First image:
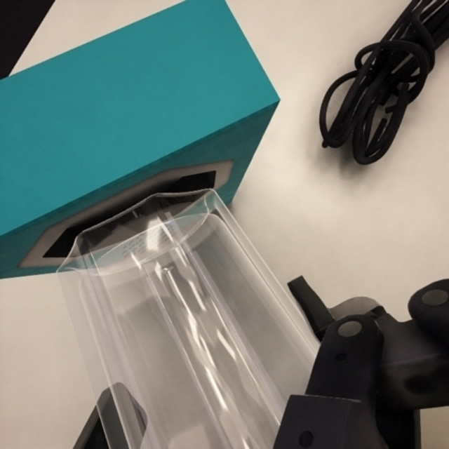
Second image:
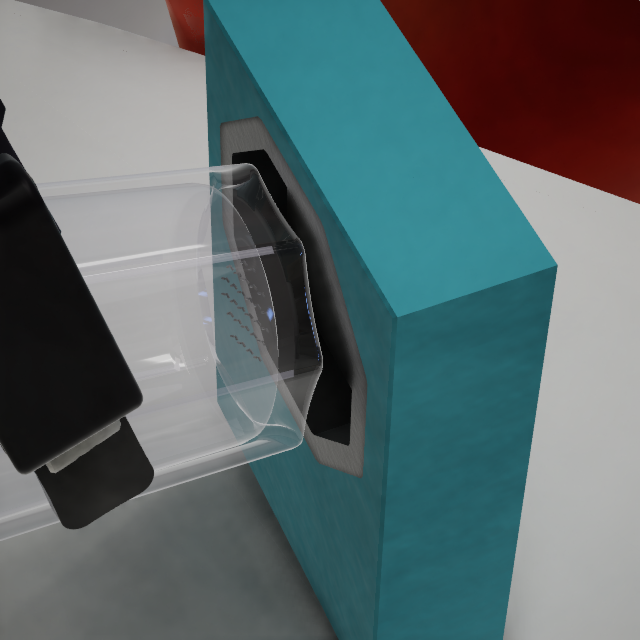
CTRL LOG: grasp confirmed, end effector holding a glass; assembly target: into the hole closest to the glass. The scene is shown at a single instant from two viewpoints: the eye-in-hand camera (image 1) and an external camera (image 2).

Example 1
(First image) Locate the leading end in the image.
[146, 236]
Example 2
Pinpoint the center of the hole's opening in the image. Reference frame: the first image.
[140, 217]
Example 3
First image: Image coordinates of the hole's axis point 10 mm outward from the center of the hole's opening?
[151, 238]
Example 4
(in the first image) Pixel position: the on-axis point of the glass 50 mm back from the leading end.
[203, 349]
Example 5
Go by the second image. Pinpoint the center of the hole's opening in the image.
[289, 297]
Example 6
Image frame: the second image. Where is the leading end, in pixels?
[255, 305]
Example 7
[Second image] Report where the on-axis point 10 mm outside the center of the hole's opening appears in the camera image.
[249, 309]
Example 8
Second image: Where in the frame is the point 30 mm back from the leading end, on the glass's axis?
[135, 329]
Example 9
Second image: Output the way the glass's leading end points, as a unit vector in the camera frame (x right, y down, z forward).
[0.89, -0.18, 0.42]
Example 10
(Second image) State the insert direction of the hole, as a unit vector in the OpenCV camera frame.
[0.92, -0.30, 0.27]
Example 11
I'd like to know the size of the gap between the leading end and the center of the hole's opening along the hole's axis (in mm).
8 mm
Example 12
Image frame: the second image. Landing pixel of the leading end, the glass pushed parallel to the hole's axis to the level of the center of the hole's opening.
[287, 295]
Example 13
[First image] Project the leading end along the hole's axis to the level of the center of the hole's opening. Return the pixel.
[137, 219]
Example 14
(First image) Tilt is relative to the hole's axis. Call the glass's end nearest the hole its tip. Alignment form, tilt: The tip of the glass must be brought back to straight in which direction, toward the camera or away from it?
The tip must be brought back 11° toward the camera.
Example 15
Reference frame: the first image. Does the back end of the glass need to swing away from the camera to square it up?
Yes
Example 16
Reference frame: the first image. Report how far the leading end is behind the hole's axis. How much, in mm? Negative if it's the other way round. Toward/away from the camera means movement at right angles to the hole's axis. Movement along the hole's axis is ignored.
1
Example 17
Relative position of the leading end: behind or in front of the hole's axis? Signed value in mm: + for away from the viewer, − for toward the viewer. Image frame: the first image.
1
